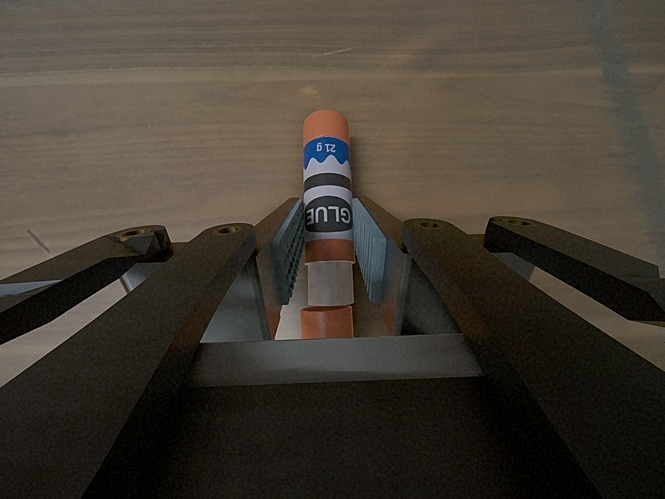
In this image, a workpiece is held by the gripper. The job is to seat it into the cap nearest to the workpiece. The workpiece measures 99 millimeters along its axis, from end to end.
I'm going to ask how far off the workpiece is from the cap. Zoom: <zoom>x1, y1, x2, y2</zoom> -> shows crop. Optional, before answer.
<zoom>250, 140, 430, 320</zoom>
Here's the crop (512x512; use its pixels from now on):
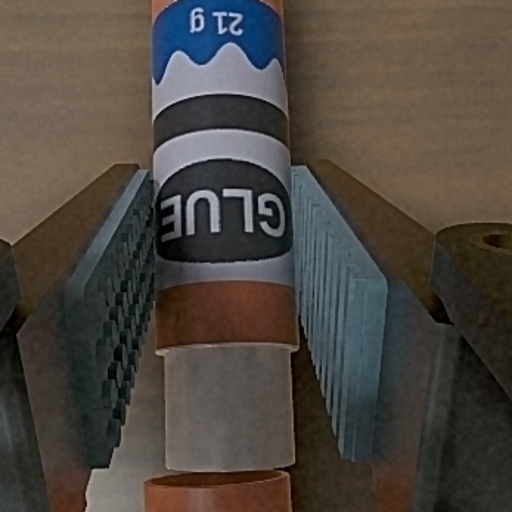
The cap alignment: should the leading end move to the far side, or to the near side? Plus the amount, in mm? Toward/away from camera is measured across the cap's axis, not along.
Can't tell exactly from this view: probably between 2 mm to the near side and 8 mm to the far side. A closer look or another angle would help.
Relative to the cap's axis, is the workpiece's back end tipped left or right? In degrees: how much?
1 deg right
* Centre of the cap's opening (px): [216, 477]
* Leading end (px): [230, 464]
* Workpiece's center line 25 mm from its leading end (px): [226, 324]
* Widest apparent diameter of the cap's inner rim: 130 px
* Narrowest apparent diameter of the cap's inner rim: 14 px
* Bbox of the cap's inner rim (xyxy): [151, 469, 281, 486]
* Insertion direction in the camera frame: [0.05, 0.98, -0.17]
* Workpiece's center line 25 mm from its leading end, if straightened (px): [223, 324]
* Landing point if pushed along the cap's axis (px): [231, 477]
